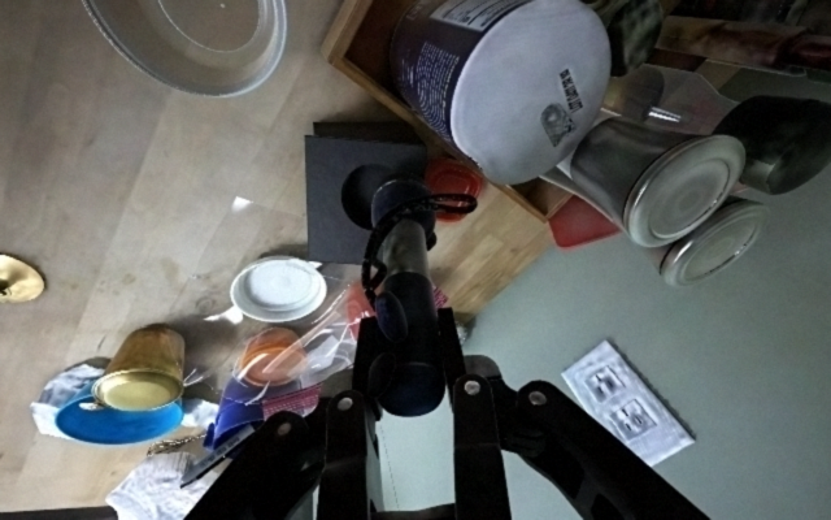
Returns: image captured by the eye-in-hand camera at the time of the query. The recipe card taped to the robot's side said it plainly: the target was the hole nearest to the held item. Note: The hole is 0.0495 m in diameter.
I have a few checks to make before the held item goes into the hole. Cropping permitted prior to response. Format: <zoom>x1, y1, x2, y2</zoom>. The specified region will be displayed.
<zoom>190, 50, 550, 410</zoom>
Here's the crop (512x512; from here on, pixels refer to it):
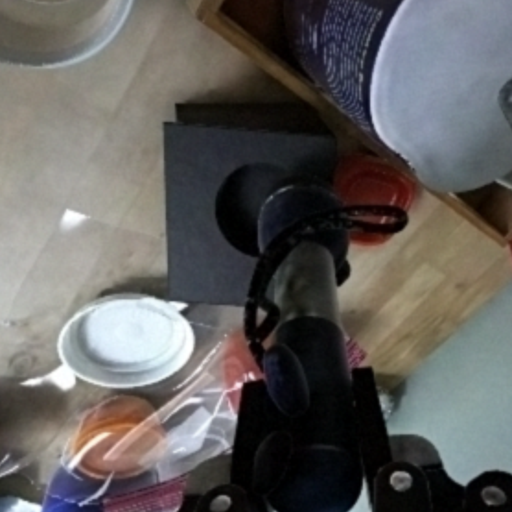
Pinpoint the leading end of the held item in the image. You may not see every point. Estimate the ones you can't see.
(302, 212)
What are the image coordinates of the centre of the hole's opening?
(262, 211)
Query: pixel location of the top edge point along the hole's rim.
(260, 162)
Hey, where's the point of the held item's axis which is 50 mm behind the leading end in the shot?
(305, 270)
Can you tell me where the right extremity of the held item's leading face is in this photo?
(344, 212)
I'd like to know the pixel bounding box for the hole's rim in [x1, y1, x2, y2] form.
[214, 162, 309, 258]
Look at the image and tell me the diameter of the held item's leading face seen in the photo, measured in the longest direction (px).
83 px
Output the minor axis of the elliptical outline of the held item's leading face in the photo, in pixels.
75 px
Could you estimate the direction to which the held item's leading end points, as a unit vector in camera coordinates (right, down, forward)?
[-0.05, -0.63, 0.78]
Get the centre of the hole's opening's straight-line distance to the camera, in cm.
25.0 cm
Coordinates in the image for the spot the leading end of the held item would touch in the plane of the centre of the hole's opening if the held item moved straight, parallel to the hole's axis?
(303, 210)
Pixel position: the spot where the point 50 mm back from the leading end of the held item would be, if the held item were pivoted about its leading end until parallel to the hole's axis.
(299, 233)
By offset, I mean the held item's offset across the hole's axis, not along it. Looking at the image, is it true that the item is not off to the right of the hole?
No
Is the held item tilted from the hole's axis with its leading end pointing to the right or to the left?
Left
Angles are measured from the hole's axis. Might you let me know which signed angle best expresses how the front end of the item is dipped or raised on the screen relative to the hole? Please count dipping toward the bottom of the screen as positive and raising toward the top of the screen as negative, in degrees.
-19°
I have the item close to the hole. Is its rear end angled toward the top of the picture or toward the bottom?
Bottom
